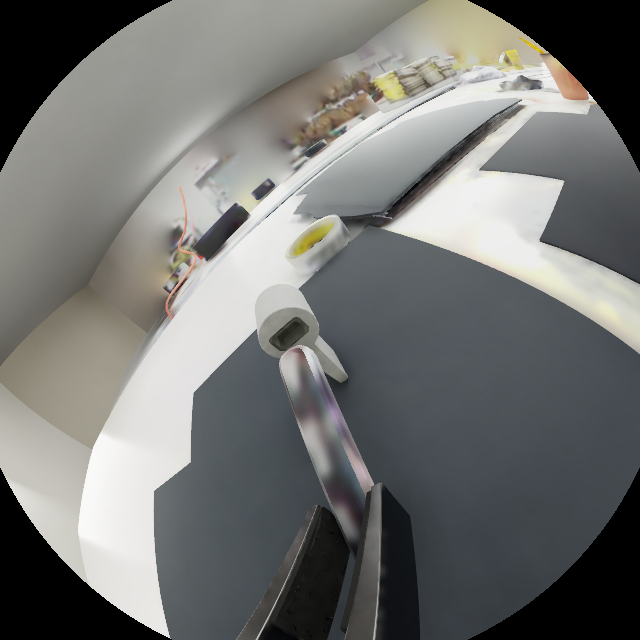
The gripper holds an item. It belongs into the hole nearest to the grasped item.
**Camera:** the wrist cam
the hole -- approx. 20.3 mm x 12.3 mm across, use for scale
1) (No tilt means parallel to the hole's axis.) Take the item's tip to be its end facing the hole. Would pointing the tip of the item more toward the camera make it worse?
Yes
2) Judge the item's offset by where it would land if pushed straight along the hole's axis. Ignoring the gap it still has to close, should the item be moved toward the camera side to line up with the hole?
No
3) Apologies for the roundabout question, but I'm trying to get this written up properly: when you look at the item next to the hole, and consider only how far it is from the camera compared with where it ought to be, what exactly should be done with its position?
Move it farther from the camera
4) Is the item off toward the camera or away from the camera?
toward the camera
